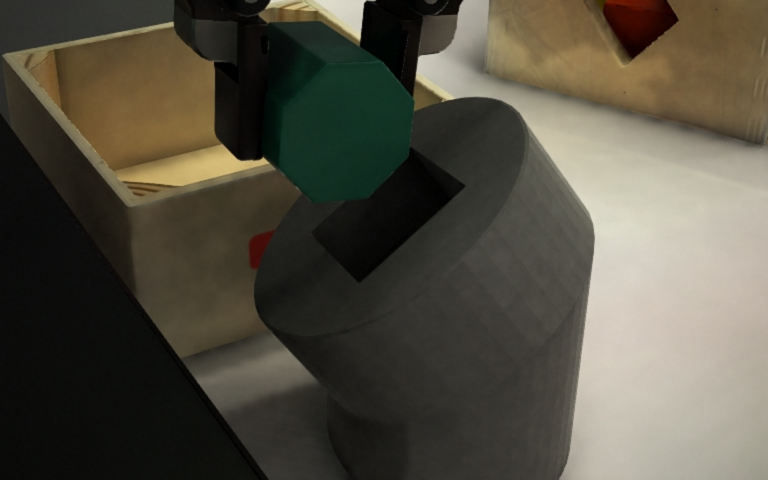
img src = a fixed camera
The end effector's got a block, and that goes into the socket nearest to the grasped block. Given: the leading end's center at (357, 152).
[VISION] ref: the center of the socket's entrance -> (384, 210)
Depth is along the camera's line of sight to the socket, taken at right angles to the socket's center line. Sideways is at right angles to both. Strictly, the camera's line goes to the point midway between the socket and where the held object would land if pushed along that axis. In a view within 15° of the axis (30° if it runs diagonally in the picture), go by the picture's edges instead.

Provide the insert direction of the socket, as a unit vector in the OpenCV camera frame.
[0.56, 0.67, 0.49]
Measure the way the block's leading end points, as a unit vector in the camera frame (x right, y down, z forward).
[0.56, 0.59, 0.59]
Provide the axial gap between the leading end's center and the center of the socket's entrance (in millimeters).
19.7 mm
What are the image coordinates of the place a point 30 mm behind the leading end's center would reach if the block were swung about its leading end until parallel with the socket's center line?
(292, 72)
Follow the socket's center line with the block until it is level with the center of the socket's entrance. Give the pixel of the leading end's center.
(397, 201)
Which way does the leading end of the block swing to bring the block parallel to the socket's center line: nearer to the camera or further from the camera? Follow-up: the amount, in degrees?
Nearer, 7°
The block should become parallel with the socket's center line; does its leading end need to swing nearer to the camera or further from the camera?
Nearer
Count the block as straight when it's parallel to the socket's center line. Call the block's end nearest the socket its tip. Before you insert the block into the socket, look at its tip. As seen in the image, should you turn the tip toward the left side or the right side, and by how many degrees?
The left side, 3 degrees
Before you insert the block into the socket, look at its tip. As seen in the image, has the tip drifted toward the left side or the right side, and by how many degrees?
The right side, 3 degrees
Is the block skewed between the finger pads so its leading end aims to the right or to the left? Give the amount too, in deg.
Right, 45°
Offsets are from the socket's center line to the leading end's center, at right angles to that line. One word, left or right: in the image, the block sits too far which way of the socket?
right
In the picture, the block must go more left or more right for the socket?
More left
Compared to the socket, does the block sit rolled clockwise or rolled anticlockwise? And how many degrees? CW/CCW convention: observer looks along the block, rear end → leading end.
Anticlockwise, 1°
